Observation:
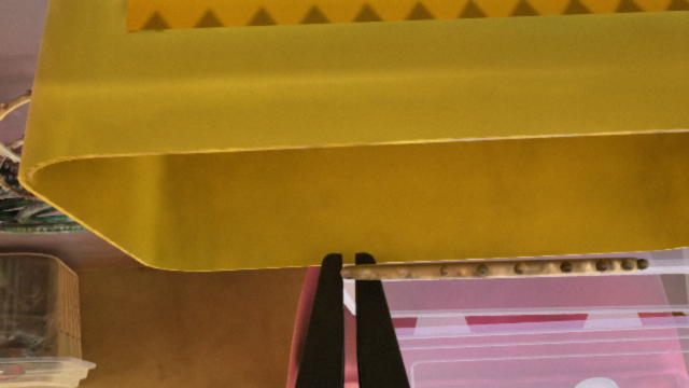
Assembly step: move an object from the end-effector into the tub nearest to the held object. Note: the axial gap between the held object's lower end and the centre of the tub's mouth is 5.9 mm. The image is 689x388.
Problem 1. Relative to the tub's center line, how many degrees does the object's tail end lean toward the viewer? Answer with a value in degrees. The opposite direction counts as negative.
-10
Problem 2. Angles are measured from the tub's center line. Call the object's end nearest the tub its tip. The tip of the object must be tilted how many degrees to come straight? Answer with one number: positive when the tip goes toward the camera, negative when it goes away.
-10°
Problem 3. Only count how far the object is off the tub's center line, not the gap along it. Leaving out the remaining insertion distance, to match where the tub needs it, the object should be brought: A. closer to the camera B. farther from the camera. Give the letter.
A
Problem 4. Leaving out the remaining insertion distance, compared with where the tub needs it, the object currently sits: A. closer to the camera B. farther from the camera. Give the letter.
B
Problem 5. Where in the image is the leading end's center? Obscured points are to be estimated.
(484, 261)
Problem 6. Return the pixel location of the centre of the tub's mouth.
(459, 217)
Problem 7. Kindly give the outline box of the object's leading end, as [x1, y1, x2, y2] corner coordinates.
[334, 256, 647, 265]
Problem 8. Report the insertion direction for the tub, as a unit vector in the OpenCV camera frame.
[-0.05, -0.96, 0.28]
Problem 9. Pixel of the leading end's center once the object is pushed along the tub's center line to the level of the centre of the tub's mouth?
(481, 231)
